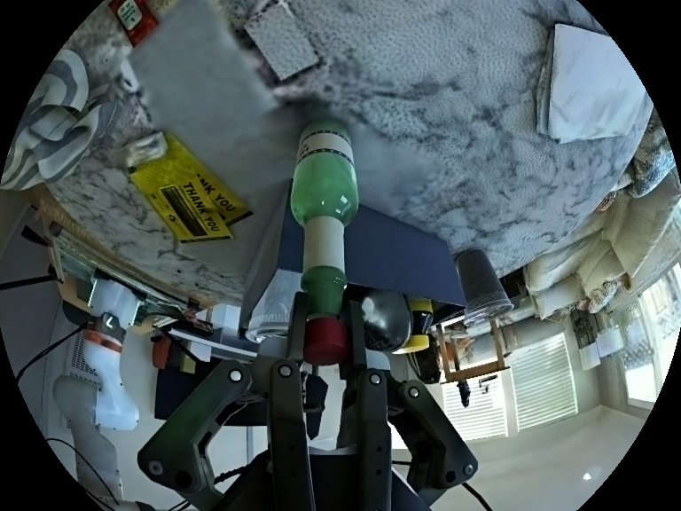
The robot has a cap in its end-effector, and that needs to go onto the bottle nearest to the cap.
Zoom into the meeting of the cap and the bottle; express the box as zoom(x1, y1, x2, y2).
zoom(270, 270, 370, 370)
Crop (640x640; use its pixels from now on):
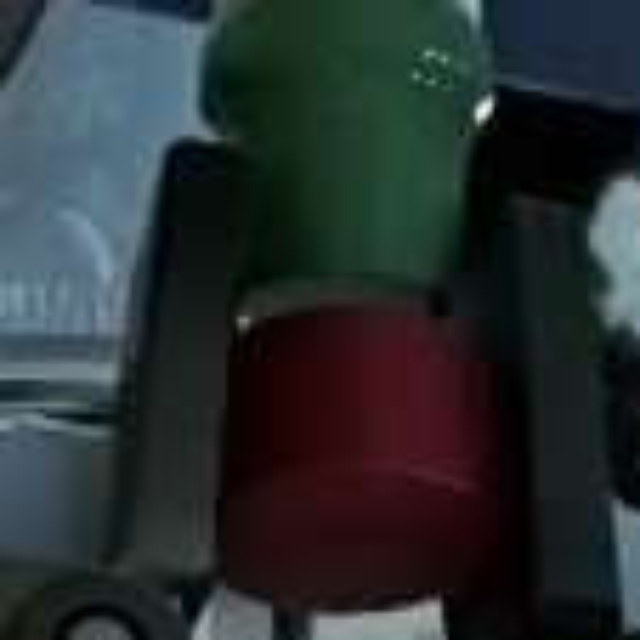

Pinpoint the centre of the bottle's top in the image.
[346, 308]

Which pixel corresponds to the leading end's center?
[344, 390]

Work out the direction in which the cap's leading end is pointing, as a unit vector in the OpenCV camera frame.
[-0.05, -0.60, 0.80]

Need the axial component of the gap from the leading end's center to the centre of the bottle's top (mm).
7 mm

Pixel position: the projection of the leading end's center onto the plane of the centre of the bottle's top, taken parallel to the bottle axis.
[343, 310]

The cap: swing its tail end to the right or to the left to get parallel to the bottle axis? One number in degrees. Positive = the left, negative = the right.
0

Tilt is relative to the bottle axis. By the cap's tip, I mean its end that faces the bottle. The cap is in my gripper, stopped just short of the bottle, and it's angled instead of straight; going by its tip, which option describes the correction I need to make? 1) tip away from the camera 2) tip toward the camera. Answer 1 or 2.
2

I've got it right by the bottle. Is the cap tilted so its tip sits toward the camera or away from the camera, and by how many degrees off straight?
Tip away from the camera, 20°
